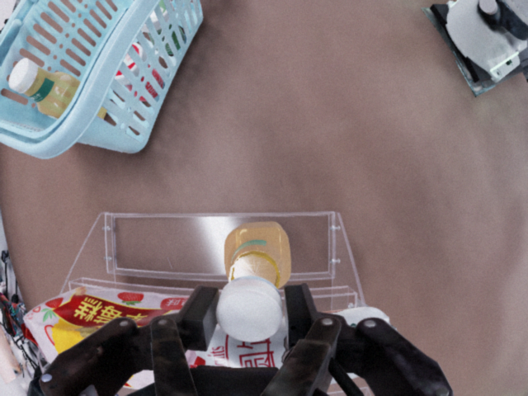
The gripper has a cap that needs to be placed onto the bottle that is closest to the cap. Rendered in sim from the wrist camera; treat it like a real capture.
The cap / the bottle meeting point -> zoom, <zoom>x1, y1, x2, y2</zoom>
<zoom>180, 210, 330, 360</zoom>
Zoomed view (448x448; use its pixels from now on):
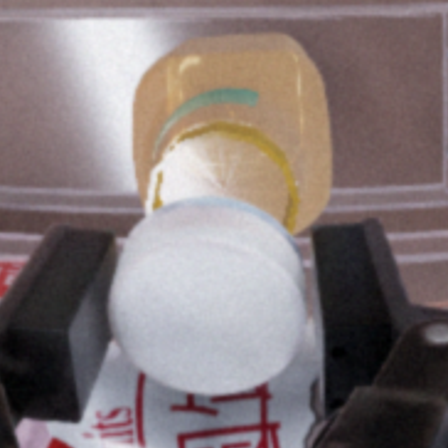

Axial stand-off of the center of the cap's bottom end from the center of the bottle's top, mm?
7.5 mm

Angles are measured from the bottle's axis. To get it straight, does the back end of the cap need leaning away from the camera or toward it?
Toward the camera

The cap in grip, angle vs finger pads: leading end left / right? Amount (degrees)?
0 degrees

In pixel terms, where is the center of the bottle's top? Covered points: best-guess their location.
(222, 205)

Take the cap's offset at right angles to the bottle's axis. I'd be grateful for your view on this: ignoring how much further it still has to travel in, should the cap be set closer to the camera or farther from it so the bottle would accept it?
closer

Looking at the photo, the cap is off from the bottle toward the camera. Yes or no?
No

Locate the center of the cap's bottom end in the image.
(211, 277)

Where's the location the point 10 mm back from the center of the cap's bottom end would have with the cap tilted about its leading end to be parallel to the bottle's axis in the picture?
(208, 294)

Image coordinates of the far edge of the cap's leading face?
(198, 348)

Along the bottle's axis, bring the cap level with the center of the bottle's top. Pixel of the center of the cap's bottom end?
(213, 265)
